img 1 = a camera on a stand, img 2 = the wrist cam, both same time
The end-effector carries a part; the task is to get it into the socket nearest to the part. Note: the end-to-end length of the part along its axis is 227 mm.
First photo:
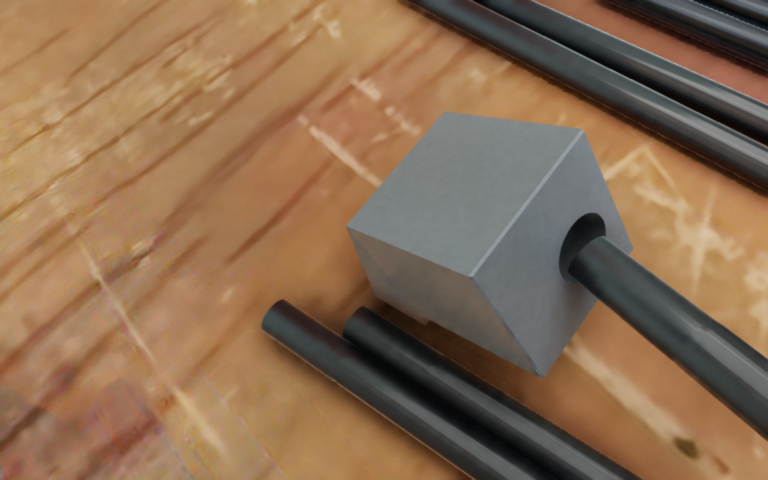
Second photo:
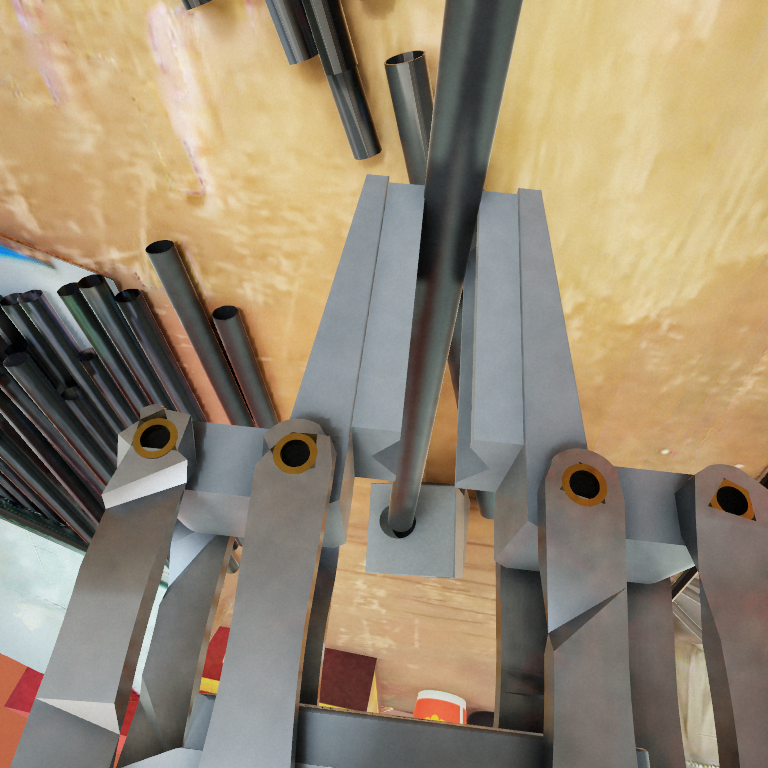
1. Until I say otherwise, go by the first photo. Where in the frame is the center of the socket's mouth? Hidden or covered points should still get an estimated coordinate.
x=583, y=248
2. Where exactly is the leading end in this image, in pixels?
x=586, y=256
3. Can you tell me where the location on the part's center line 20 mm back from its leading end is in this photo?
x=661, y=315
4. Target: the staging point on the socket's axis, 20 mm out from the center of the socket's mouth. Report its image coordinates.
x=667, y=273
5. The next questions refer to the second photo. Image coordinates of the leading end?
x=400, y=521
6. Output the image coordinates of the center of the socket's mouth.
x=397, y=520
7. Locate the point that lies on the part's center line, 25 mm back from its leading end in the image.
x=403, y=499
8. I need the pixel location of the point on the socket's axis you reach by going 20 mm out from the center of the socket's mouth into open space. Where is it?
x=388, y=517
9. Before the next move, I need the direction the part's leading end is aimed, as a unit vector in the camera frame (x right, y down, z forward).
[-0.03, 0.58, 0.81]
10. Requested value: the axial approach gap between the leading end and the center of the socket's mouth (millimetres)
2.2
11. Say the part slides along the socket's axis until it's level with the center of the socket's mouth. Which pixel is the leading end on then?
x=401, y=521
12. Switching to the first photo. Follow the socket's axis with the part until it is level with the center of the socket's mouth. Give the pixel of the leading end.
x=578, y=253
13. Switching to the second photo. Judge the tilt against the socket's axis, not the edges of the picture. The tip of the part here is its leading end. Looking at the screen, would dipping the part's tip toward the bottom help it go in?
No
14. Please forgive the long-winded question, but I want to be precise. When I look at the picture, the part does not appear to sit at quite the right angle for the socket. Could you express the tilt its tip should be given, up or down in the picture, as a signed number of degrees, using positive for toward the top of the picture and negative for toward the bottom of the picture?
+17°
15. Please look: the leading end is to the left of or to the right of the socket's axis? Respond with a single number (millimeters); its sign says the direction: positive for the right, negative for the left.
+1.8
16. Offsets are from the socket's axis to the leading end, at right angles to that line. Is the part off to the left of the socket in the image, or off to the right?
It's off to the right.
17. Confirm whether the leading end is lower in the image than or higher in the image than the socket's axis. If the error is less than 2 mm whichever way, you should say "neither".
neither
